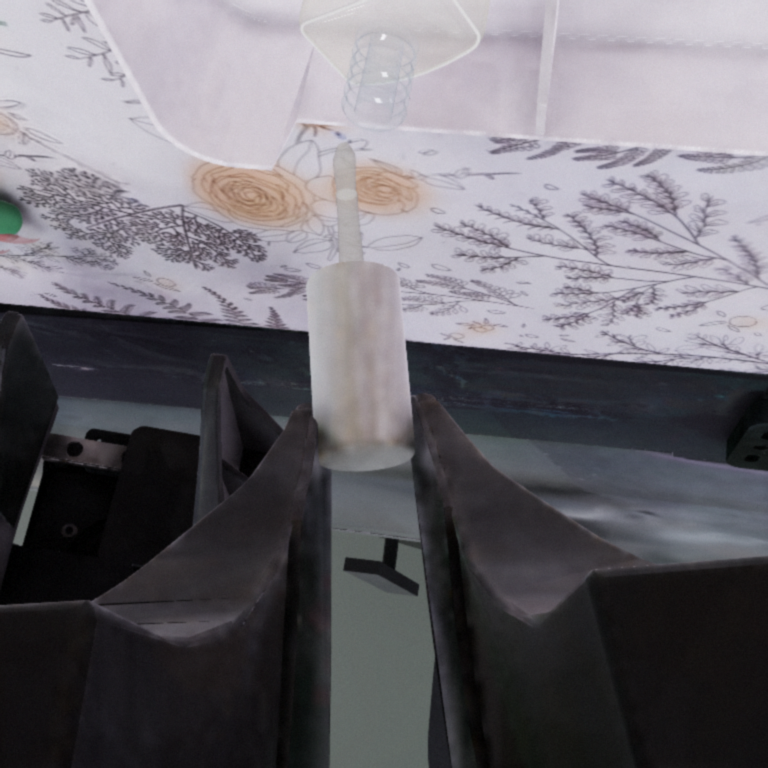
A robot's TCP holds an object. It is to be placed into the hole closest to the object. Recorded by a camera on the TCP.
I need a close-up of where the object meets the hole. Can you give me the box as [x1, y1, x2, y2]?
[240, 70, 460, 290]
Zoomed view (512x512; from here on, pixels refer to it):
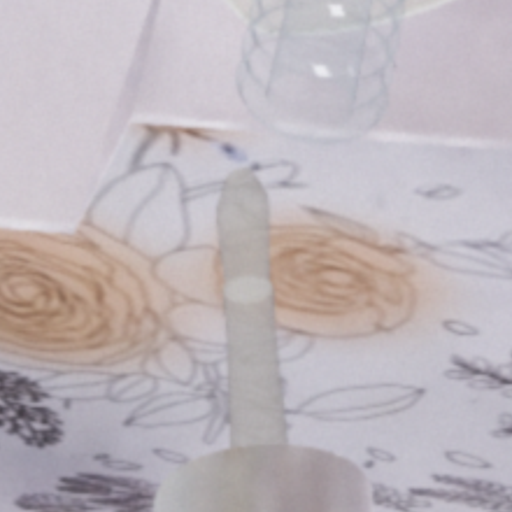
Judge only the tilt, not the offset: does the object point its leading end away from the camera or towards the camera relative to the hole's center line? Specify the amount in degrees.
3° away
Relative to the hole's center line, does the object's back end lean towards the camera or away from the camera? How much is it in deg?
3° towards
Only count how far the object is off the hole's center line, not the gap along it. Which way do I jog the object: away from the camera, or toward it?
toward
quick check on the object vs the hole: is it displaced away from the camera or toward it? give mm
away from the camera, 5 mm
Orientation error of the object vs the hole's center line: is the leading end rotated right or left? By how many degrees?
13° left
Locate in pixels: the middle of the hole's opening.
[309, 102]
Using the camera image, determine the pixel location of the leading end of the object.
[239, 176]
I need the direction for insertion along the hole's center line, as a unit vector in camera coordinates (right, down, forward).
[0.16, -0.93, 0.33]
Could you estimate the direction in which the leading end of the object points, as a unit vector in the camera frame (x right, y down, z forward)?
[-0.08, -0.93, 0.35]
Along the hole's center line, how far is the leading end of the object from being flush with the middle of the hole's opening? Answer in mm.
4 mm
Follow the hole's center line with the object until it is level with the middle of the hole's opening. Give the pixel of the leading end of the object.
[249, 128]
